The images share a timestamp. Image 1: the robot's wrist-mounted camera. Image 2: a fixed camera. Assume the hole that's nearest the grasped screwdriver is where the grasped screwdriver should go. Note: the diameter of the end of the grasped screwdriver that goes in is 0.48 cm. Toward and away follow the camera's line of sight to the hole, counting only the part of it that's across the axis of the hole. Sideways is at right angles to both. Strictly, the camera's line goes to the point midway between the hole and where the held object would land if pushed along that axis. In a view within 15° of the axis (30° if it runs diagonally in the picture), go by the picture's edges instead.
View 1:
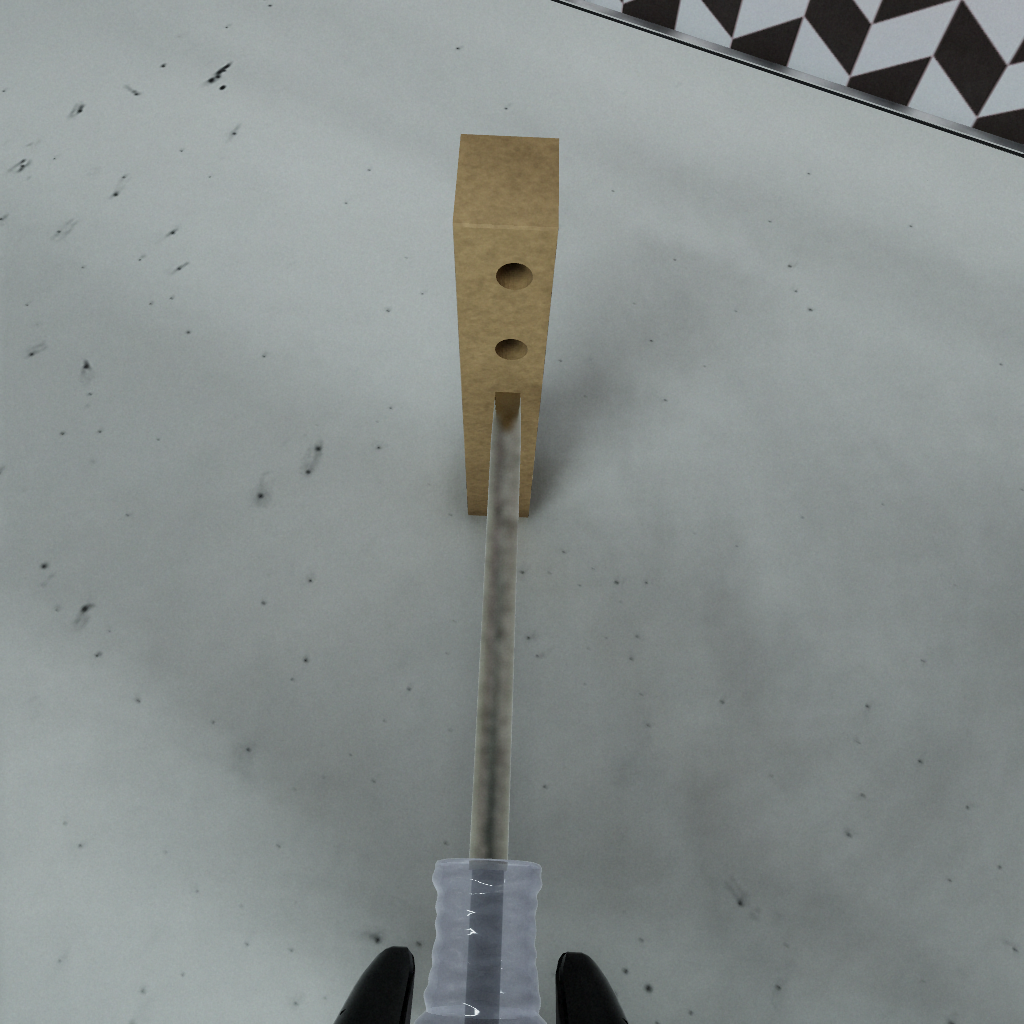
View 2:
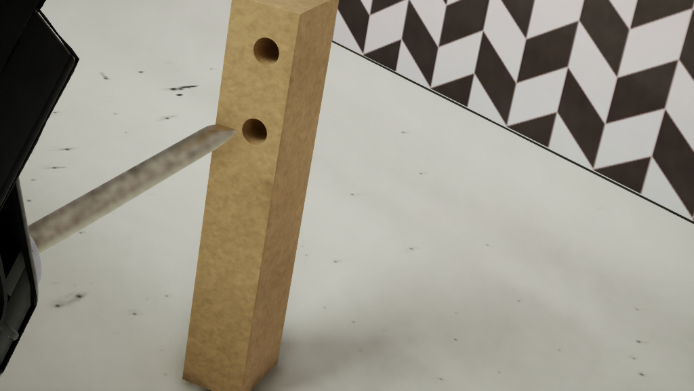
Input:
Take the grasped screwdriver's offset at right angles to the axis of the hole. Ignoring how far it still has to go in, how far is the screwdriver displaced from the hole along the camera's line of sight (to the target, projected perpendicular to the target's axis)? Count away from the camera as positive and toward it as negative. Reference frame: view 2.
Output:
-3 mm
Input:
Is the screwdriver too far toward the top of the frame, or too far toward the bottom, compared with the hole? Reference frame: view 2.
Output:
Too far toward the top
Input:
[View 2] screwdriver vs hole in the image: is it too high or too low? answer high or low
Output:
high
